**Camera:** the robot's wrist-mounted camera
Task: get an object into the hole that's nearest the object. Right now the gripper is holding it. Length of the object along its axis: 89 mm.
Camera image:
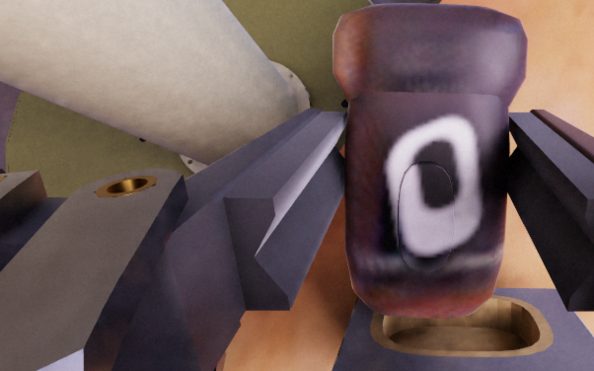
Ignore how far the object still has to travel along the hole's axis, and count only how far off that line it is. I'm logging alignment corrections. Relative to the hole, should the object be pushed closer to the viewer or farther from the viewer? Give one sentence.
It should be pushed closer to the viewer.
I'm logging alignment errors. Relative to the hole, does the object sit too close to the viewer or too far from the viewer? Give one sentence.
It sits too far from the viewer.
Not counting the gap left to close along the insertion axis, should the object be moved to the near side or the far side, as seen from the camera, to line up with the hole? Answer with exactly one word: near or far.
near
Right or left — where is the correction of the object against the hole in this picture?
Right
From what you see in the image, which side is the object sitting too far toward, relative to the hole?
The left
